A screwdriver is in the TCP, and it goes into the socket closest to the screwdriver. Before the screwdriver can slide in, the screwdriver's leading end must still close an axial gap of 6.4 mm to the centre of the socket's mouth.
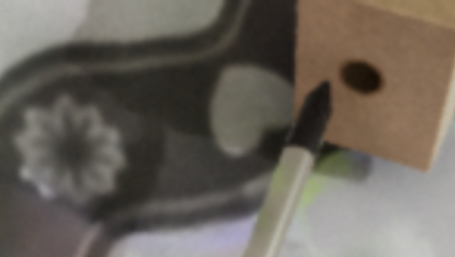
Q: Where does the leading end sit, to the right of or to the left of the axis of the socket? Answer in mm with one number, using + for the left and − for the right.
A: 5.8

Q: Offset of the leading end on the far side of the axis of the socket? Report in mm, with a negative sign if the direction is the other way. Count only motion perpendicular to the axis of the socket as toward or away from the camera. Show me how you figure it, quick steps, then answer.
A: Leading end at (326, 83), socket at (361, 77)
Gap along the axis ≈ 6.4 mm
Pushed straight in, it lands at (338, 56)
Its miss has a component of 9.4 px nearer to the camera
Scale that way ≈ 3.6 px/mm
Offset = 9.4 / 3.6 = 2.6 mm
Answer: -2.6

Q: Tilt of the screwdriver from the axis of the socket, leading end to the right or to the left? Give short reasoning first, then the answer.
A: Leading end at (326, 83)
30 mm back along its center line: (275, 215)
If it were straight, that would be at (267, 213)
The difference has a component of 8.4 px to the right
At about 5.35 px/mm, that's 8.4 / 5.35 = 1.6 mm
Its tail end leans asin(1.6 / 30) = 3° that way, so its leading end points to the left
Answer: Left

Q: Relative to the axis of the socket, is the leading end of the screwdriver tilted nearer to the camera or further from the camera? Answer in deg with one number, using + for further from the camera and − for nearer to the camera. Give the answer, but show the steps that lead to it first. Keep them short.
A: Leading end at (326, 83)
30 mm back along its center line: (275, 215)
If it were straight, that would be at (267, 213)
The difference has a component of 1.4 px nearer to the camera
At about 2.86 px/mm, that's 1.4 / 2.86 = 0.5 mm
Its tail end leans asin(0.5 / 30) = 1° that way, so its leading end points further from the camera
Answer: 1
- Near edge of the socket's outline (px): (368, 64)
